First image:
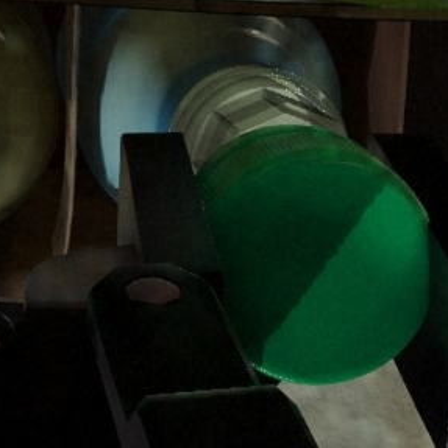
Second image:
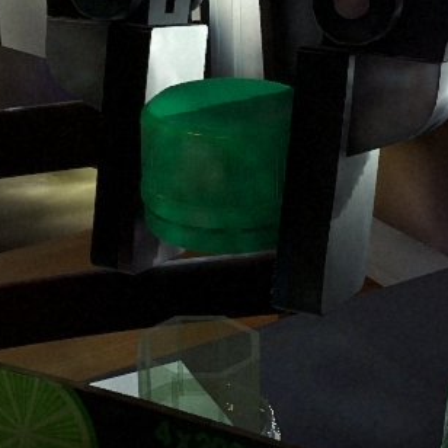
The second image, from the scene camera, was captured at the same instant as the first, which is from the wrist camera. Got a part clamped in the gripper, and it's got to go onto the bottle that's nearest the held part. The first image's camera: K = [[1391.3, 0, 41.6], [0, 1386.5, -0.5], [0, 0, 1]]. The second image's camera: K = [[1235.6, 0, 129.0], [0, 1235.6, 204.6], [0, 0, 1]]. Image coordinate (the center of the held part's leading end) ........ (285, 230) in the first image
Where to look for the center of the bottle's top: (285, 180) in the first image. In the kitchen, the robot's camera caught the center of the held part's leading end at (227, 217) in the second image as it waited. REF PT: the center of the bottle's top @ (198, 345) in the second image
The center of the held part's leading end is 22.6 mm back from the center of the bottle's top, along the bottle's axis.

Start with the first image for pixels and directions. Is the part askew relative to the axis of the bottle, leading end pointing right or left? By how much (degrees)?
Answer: 1° right

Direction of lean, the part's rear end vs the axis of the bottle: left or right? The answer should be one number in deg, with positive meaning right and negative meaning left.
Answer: -1

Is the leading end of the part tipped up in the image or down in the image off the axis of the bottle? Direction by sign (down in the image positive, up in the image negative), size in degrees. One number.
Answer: 1

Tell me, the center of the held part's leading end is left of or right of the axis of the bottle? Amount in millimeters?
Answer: 5 mm left

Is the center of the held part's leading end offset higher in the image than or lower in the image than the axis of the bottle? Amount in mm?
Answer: 2 mm lower

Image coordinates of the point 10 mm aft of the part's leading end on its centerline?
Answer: (303, 250)

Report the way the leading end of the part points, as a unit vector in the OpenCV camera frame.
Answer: [-0.02, -0.05, 1.00]

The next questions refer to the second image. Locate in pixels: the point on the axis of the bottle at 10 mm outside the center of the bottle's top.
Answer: (197, 289)

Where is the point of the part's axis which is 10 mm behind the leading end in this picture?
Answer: (227, 156)

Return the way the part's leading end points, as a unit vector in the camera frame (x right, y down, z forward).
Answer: [0.04, 0.91, 0.42]

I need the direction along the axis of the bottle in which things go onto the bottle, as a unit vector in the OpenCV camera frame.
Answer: [0.04, 0.91, 0.40]

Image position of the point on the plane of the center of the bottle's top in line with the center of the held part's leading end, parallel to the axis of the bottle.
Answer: (229, 346)

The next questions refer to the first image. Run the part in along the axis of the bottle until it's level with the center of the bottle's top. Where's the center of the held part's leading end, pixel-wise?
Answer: (250, 191)
